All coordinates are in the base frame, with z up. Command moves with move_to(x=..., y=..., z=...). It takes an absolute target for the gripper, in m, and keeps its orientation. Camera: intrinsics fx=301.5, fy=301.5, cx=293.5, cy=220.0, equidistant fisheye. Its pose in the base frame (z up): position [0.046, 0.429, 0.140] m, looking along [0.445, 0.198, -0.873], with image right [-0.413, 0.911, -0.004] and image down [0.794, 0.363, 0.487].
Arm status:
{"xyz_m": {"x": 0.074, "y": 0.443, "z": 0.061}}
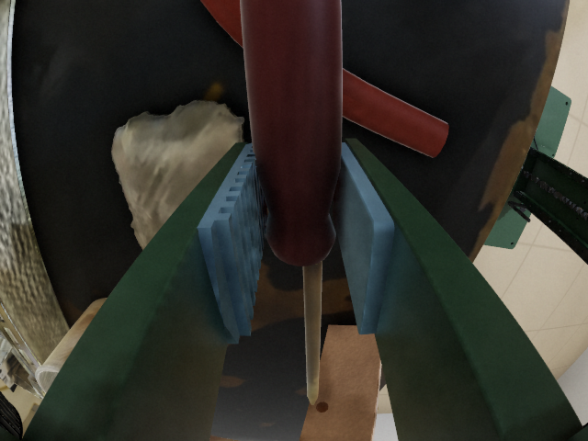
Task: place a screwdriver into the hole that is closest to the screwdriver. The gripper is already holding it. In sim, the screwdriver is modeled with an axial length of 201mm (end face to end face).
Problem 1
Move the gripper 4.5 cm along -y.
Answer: move_to(x=0.074, y=0.398, z=0.061)

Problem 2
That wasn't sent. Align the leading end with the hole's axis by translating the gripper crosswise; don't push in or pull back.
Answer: move_to(x=0.071, y=0.447, z=0.061)
